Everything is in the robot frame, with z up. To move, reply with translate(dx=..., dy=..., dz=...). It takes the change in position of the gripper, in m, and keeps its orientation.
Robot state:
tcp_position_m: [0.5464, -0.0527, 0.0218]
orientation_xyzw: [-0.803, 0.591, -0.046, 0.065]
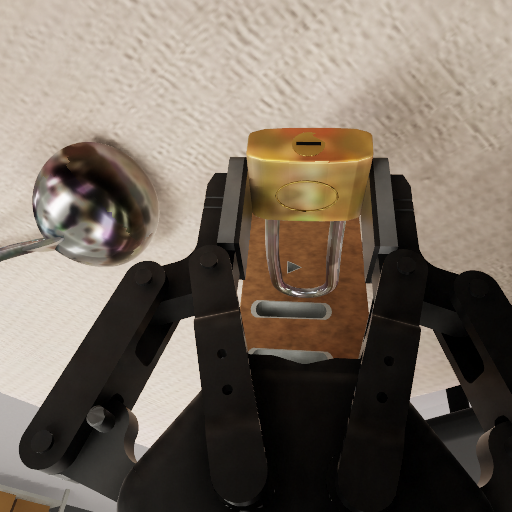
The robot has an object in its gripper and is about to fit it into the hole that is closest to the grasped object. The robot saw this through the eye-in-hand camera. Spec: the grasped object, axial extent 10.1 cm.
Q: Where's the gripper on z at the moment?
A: 0.0218
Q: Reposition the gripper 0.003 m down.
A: translate(dx=0.0000, dy=0.0000, dz=-0.0030)
